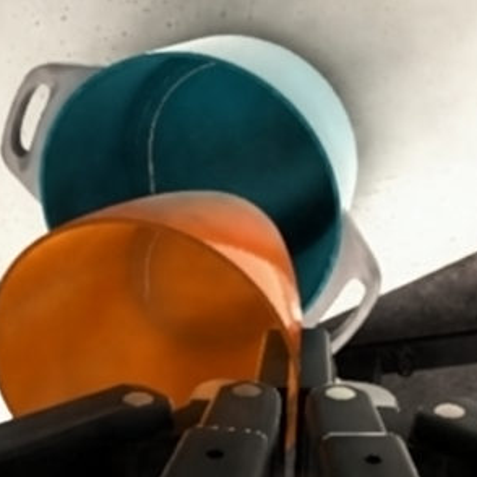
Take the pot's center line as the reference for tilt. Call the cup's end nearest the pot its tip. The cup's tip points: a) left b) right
a
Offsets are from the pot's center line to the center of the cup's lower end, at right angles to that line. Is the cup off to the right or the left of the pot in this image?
The right
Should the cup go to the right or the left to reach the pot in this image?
The left
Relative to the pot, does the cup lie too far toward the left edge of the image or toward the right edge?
It lies too far toward the right edge.
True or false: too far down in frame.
True
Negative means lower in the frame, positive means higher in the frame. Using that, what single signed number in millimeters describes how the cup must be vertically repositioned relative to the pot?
+11.5 mm
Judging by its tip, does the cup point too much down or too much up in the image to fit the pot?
down
